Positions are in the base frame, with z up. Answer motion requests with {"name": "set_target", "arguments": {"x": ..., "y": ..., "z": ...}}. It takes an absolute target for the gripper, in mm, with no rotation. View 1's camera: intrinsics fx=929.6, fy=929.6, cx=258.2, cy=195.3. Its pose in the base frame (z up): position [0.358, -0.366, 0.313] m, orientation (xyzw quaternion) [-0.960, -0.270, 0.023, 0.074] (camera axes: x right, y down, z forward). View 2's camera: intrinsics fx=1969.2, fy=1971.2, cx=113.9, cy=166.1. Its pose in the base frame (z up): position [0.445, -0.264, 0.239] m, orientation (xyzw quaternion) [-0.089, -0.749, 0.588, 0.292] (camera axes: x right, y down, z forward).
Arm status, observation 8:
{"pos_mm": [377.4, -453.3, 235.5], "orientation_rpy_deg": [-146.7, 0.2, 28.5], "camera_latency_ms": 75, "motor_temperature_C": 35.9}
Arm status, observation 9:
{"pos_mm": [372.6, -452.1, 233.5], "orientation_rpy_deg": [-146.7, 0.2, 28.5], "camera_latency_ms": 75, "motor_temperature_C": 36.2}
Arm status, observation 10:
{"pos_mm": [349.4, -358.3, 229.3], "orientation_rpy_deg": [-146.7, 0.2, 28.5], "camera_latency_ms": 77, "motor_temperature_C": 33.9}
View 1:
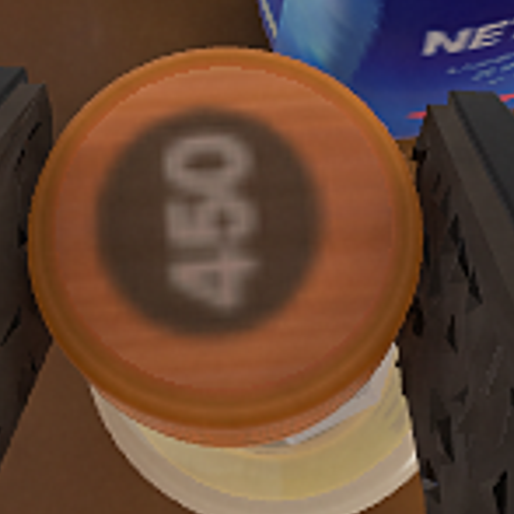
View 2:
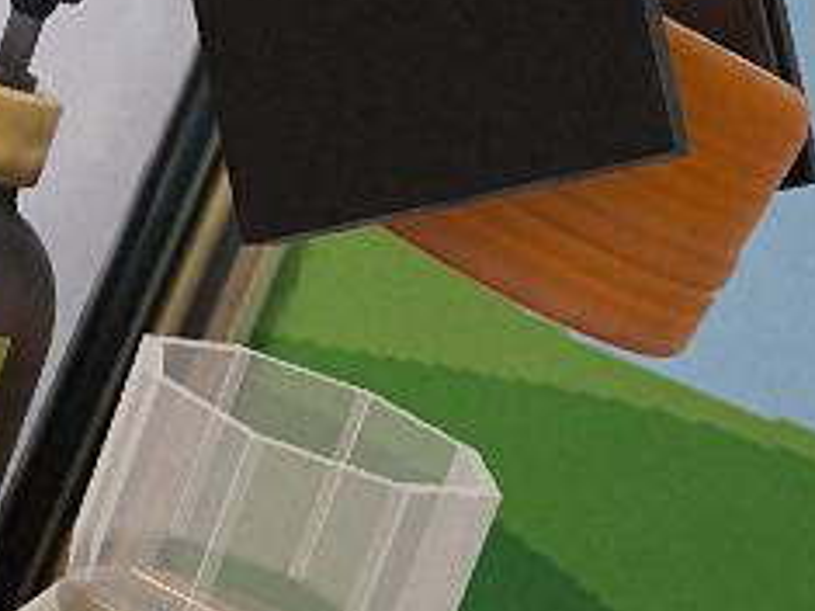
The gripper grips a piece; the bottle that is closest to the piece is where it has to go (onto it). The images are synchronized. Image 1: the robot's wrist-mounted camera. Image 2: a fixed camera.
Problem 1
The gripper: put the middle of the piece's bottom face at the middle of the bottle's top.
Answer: {"name": "set_target", "arguments": {"x": 356.1, "y": -358.7, "z": 214.9}}

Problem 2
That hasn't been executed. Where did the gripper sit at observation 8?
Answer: [377.4, -453.3, 235.5]

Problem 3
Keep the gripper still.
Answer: {"name": "set_target", "arguments": {"x": 349.4, "y": -358.3, "z": 229.3}}
